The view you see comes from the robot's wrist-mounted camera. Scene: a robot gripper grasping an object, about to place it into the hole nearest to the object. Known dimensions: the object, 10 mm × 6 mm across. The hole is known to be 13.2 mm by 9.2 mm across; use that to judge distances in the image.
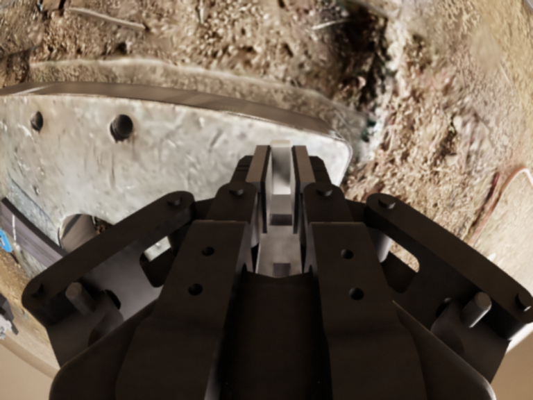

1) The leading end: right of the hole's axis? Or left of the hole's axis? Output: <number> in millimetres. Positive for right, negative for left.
-0.5
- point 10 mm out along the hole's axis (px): (282, 202)
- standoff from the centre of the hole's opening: 11.0 mm
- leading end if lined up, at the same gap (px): (282, 201)
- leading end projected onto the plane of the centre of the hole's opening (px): (281, 209)
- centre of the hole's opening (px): (282, 219)
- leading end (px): (281, 191)

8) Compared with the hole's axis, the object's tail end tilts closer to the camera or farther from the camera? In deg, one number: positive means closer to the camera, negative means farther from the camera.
7.9

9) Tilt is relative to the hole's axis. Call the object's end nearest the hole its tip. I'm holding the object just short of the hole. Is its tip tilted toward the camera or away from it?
Away from the camera.

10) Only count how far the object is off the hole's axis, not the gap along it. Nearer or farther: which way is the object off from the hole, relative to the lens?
Farther

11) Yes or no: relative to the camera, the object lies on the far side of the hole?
Yes
